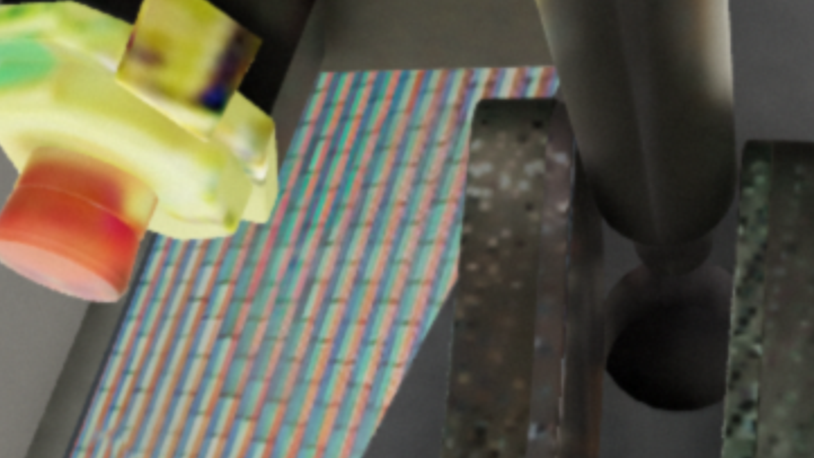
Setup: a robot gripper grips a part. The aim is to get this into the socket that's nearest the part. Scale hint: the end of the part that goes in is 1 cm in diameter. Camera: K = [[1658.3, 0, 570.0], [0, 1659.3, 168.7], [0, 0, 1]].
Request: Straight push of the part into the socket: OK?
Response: No. Swing the part's back end 2° to the right and 3° further from the camera, pivoting on its leading end. Then guide it straight in.
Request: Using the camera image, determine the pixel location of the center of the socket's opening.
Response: (678,332)
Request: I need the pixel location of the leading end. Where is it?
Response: (673,237)
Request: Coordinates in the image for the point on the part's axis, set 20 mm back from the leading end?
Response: (656,137)
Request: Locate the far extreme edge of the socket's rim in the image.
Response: (674,255)
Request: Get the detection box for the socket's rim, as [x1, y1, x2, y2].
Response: [596, 256, 761, 411]
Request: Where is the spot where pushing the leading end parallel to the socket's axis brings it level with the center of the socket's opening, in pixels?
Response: (677,333)
